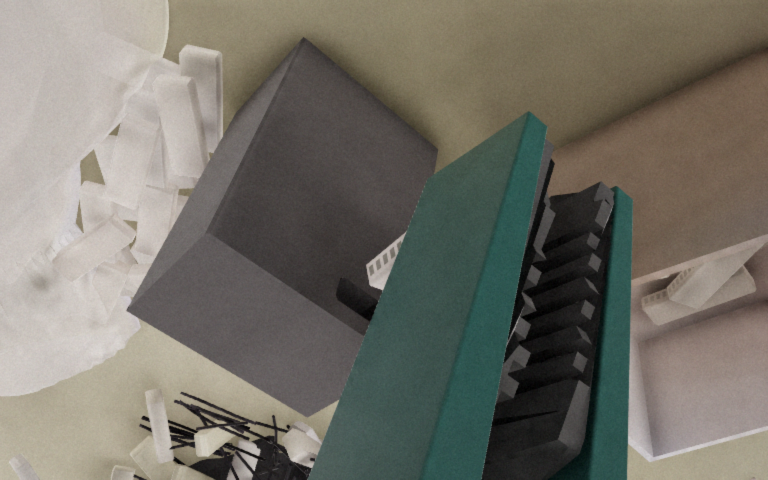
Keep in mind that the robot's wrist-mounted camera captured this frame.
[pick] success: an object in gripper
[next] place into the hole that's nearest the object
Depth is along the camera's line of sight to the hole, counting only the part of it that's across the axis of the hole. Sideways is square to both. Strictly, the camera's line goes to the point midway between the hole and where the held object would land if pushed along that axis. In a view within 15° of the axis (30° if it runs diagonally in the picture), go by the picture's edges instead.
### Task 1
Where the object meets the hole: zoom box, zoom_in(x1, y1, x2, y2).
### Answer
zoom_in(240, 210, 420, 390)
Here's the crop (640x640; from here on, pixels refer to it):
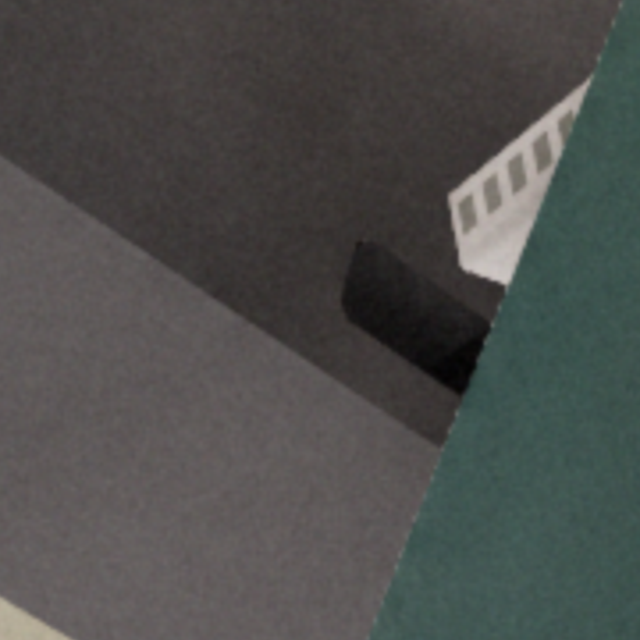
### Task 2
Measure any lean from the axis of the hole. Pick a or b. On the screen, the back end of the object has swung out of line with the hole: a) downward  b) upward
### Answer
b
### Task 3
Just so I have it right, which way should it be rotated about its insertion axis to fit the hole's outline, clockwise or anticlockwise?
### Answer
Clockwise
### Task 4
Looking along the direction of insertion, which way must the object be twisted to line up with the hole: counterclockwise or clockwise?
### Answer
clockwise
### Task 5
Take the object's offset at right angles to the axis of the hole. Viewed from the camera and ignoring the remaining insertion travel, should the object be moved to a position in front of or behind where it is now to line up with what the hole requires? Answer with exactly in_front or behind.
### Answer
behind
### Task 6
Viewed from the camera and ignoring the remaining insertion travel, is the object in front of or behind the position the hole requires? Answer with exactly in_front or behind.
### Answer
in_front
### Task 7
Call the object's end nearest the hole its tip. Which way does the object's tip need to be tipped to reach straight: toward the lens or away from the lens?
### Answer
Away from the lens, by 4.6°.
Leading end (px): x=516, y=259
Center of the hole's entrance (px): x=422, y=322
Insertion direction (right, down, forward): [-0.65, 0.48, 0.59]
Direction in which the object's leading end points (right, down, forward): [-0.65, 0.55, 0.52]
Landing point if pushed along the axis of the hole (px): x=376, y=355
